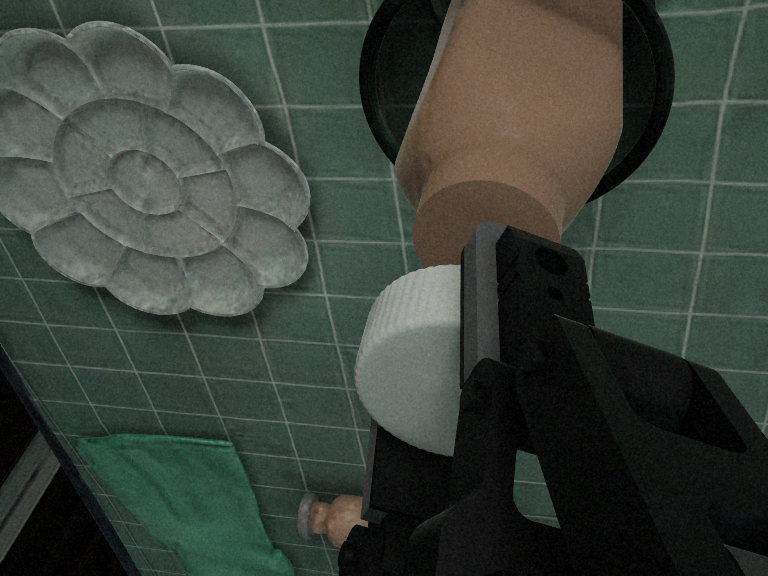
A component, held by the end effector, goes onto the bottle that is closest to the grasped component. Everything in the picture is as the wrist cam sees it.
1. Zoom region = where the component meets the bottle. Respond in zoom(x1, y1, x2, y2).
zoom(320, 100, 650, 430)
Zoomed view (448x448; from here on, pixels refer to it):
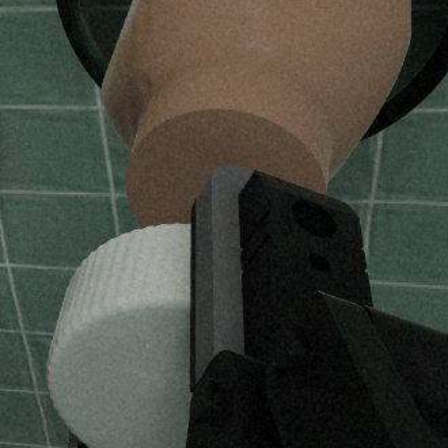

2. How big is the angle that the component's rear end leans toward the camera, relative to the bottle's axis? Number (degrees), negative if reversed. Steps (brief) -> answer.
Leading end at (195, 325)
10 mm back along its center line: (186, 372)
If it were straight, that would be at (185, 373)
The difference has a component of 1.0 px toward the camera
At about 4.47 px/mm, that's 1.0 / 4.47 = 0.2 mm
Its rear end leans asin(0.2 / 10) = 1° that way, so its leading end points away from the camera
=> 1

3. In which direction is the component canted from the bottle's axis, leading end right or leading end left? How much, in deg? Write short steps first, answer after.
Leading end at (195, 325)
10 mm back along its center line: (186, 372)
If it were straight, that would be at (185, 373)
The difference has a component of 0.7 px right
At about 6.84 px/mm, that's 0.7 / 6.84 = 0.1 mm
Its rear end leans asin(0.1 / 10) = 1° that way, so its leading end points left
=> left, 1 degree

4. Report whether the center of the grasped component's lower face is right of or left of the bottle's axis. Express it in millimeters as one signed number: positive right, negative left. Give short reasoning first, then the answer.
Leading end at (195, 325), bottle at (223, 193)
Gap along the axis ≈ 30.0 mm
Pushed straight on, it lands at (219, 201)
Its miss has a component of 2.6 px left
Scale that way ≈ 5.83 px/mm
Offset = 2.6 / 5.83 = 0.4 mm
=> -0.4
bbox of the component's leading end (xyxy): [65, 221, 331, 413]
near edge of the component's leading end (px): (214, 224)
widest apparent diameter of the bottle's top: 204 px
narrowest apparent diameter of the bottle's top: 157 px
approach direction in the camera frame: [0.21, -0.67, 0.71]
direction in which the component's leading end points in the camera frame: [0.20, -0.65, 0.73]
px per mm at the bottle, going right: 5.9
